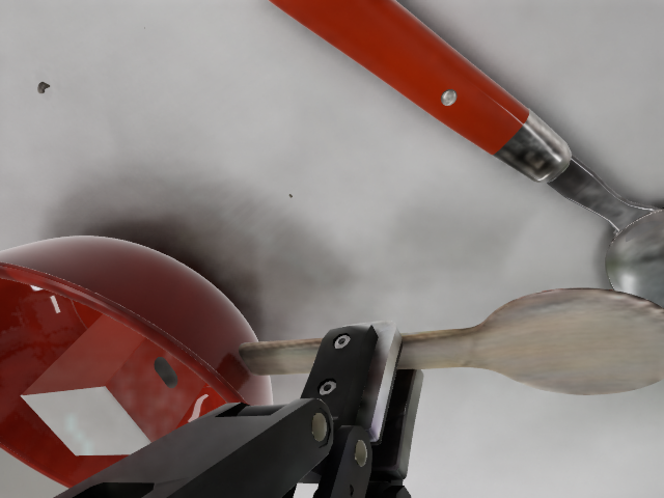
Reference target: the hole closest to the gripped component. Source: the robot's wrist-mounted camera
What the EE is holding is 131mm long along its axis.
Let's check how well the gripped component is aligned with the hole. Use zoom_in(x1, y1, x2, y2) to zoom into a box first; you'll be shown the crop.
zoom_in(70, 180, 370, 480)
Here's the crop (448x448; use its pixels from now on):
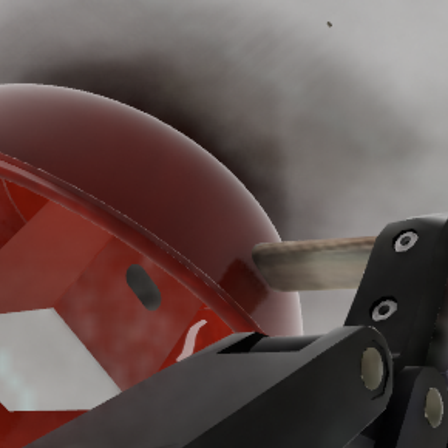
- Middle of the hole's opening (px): x=144, y=287
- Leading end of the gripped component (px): x=265, y=268
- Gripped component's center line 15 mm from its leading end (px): x=314, y=265
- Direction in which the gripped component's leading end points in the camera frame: [-0.83, 0.15, 0.54]
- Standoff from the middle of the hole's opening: 44.5 mm
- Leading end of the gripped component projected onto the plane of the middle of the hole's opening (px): x=134, y=284
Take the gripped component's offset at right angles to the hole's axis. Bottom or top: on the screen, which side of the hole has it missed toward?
top
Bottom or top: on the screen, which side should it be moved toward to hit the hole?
bottom
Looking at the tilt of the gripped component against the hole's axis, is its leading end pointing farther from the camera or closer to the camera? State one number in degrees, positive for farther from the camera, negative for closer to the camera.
3
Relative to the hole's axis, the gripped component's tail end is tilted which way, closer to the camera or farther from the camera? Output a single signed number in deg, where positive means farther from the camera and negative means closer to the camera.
-3
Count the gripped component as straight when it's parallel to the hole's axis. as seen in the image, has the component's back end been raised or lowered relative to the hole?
it's been lowered.
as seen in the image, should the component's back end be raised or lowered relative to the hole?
it should be raised.
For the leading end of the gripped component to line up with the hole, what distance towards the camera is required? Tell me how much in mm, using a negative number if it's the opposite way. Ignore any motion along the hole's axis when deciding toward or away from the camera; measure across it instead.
-3.4
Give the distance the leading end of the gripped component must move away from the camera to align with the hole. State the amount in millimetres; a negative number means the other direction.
3.4
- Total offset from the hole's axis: 3.5 mm
